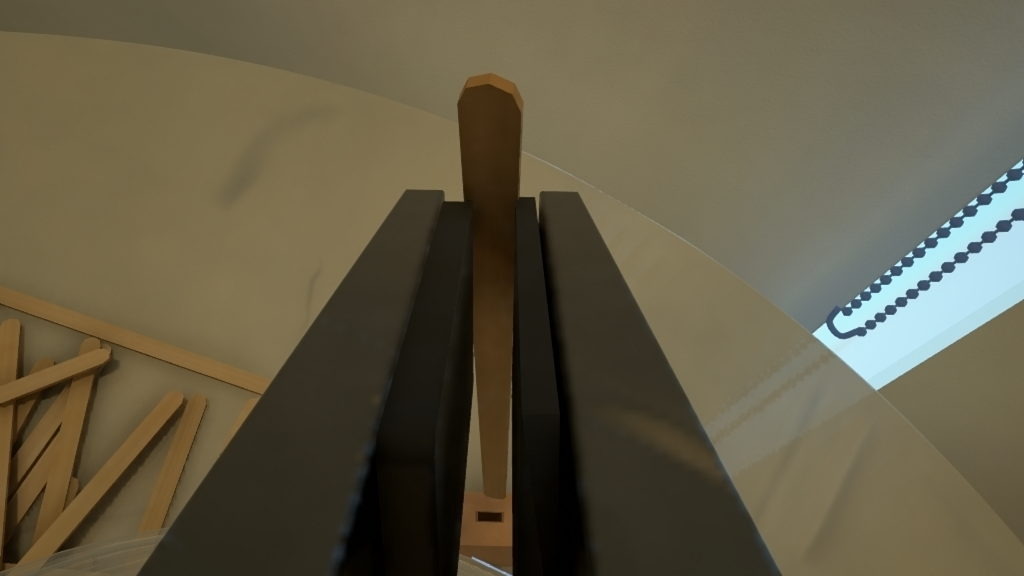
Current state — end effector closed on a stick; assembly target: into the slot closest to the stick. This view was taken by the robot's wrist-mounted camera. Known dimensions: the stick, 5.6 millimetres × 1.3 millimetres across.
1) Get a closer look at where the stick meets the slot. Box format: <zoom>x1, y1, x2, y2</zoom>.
<zoom>430, 430, 540, 540</zoom>
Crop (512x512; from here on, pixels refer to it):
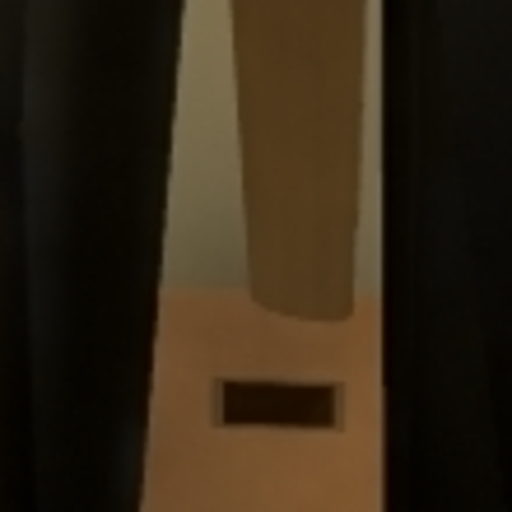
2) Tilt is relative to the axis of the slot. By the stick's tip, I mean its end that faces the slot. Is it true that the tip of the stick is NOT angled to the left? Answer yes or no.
yes
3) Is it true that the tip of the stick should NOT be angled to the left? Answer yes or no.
no
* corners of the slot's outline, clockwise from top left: [223, 381], [333, 385], [334, 427], [223, 424]
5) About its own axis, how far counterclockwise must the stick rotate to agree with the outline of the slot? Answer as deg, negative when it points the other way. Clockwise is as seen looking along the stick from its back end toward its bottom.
11
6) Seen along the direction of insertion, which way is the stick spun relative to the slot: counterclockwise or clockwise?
It's spun clockwise.
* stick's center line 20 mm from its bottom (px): [302, 206]
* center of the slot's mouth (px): [278, 404]
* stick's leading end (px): [303, 308]
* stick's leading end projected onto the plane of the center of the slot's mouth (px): [234, 404]
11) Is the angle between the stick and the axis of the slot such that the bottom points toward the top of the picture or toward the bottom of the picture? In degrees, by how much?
1° up
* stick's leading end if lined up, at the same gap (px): [352, 308]
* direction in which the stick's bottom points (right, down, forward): [-0.02, 0.51, 0.86]
